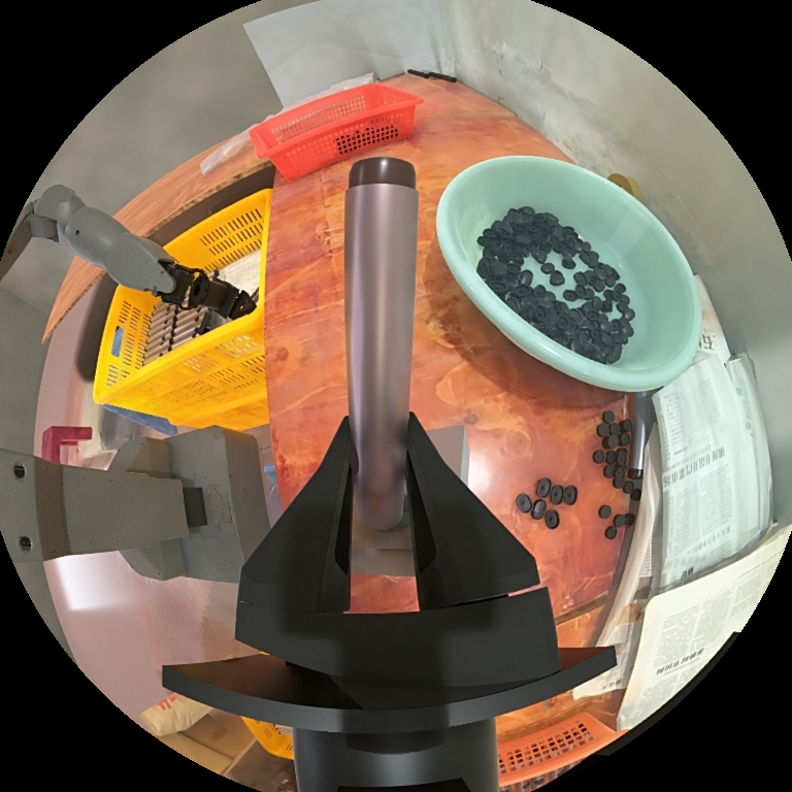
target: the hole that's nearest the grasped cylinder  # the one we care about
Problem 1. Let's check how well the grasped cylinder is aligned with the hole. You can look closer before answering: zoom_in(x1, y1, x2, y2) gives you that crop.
zoom_in(280, 400, 510, 630)
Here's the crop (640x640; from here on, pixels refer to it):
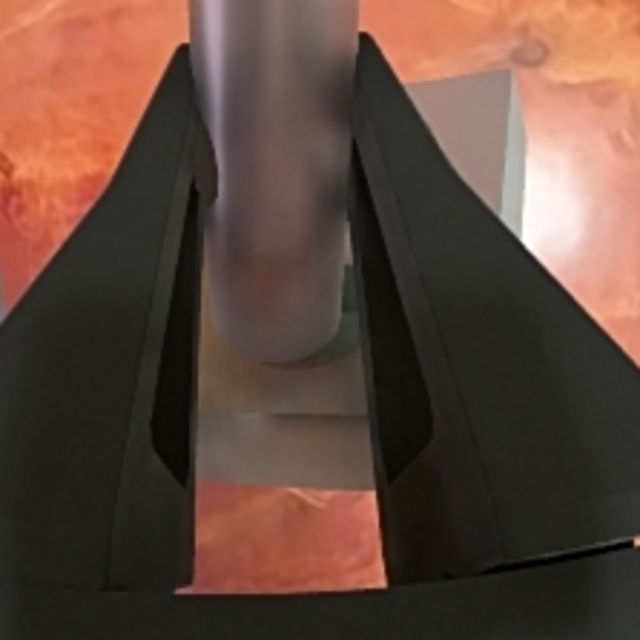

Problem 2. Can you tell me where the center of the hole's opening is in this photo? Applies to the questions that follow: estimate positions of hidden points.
(314, 309)

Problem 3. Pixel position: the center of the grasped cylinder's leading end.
(276, 312)

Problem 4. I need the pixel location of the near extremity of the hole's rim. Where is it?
(335, 352)

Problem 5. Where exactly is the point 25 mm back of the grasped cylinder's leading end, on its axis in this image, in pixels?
(274, 209)

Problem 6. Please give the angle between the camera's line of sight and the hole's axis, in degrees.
49.9

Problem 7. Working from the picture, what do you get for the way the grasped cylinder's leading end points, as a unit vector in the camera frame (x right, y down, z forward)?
[-0.03, 0.89, 0.45]

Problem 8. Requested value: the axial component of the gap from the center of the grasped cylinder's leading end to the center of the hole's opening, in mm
6.1

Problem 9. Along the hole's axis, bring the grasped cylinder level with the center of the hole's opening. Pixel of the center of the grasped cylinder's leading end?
(287, 335)

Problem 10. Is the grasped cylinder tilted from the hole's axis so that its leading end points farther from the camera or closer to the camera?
Farther

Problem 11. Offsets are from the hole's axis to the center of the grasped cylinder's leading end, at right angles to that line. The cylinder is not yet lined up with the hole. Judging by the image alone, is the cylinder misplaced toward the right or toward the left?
Toward the left

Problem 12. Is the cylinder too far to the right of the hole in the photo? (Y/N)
N

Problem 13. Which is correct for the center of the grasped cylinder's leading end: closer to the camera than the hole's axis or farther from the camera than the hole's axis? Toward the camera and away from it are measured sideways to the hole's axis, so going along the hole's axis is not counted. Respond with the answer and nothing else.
Closer

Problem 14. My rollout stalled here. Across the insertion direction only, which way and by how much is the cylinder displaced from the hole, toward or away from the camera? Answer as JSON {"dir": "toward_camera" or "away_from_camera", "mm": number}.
{"dir": "toward_camera", "mm": 3.8}

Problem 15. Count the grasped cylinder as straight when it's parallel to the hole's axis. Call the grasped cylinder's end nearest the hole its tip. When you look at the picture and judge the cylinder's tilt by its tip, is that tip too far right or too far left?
The tip is too far left.

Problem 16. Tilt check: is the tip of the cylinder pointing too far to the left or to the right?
left
